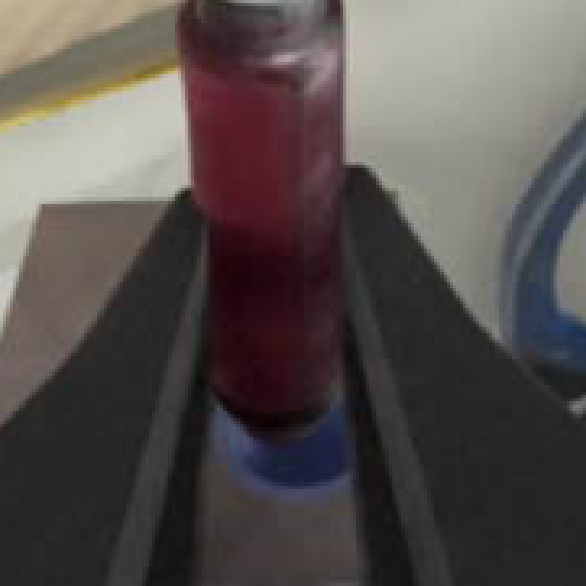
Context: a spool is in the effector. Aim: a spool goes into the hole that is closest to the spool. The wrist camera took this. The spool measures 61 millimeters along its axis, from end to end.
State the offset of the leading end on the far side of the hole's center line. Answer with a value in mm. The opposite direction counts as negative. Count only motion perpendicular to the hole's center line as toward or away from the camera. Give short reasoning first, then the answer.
Leading end at (280, 402), hole at (299, 425)
Gap along the axis ≈ 7.0 mm
Pushed straight in, it lands at (282, 444)
Its miss has a component of 17.7 px towards the camera
Scale that way ≈ 6.83 px/mm
Offset = 17.7 / 6.83 = 2.6 mm
So: -2.6
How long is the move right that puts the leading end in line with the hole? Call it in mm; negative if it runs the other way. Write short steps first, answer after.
Leading end at (280, 402), hole at (299, 425)
Gap along the axis ≈ 7.0 mm
Pushed straight in, it lands at (282, 444)
Its miss has a component of 17.6 px left
Scale that way ≈ 8.1 px/mm
Offset = 17.6 / 8.1 = 2.2 mm
So: 2.2
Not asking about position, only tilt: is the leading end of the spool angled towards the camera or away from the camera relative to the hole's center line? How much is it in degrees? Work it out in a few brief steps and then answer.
Leading end at (280, 402)
50 mm back along its center line: (264, 56)
If it were straight, that would be at (259, 38)
The difference has a component of 17.1 px towards the camera
At about 5.18 px/mm, that's 17.1 / 5.18 = 3.3 mm
Its rear end leans asin(3.3 / 50) = 4° that way, so its leading end points away from the camera
So: Away, 4 degrees
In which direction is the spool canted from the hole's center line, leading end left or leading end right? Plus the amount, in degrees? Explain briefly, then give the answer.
Leading end at (280, 402)
50 mm back along its center line: (264, 56)
If it were straight, that would be at (259, 38)
The difference has a component of 4.2 px right
At about 10.2 px/mm, that's 4.2 / 10.2 = 0.4 mm
Its rear end leans asin(0.4 / 50) = 0° that way
So: 0 degrees
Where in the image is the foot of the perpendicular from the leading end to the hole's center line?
(297, 384)
